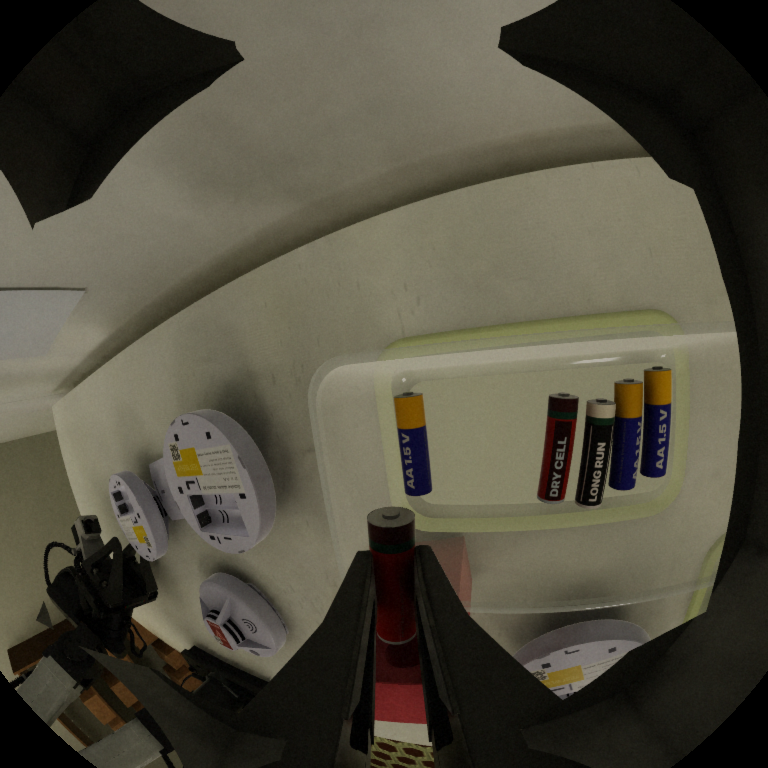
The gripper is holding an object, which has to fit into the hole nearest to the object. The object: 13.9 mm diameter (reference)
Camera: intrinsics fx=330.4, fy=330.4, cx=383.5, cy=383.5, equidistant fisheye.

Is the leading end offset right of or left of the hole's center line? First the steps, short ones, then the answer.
Leading end at (396, 631), hole at (407, 651)
Gap along the axis ≈ 9.2 mm
Pushed straight in, it lands at (402, 646)
Its miss has a component of 3.1 px left
Scale that way ≈ 2.75 px/mm
Offset = 3.1 / 2.75 = 1.1 mm
Answer: Left
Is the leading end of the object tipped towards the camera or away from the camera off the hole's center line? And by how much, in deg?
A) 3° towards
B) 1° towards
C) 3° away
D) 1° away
C
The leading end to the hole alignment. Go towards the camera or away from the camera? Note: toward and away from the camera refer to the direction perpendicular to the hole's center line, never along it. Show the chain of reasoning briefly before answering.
Leading end at (396, 631), hole at (407, 651)
Gap along the axis ≈ 9.2 mm
Pushed straight in, it lands at (402, 646)
Its miss has a component of 5.7 px away from the camera
Scale that way ≈ 1.84 px/mm
Offset = 5.7 / 1.84 = 3.1 mm
Answer: Towards
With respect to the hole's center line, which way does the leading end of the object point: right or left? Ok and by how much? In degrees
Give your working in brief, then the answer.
Leading end at (396, 631)
50 mm back along its center line: (390, 512)
If it were straight, that would be at (358, 515)
The difference has a component of 31.2 px right
At about 3.42 px/mm, that's 31.2 / 3.42 = 9.1 mm
Its rear end leans asin(9.1 / 50) = 10° that way, so its leading end points left
Answer: Left, 10°
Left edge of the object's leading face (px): (377, 634)
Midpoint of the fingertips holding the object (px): (393, 558)
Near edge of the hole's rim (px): (413, 666)
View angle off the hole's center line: 42°
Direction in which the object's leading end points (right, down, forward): [0.05, 1.00, 0.06]
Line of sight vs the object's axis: 44°
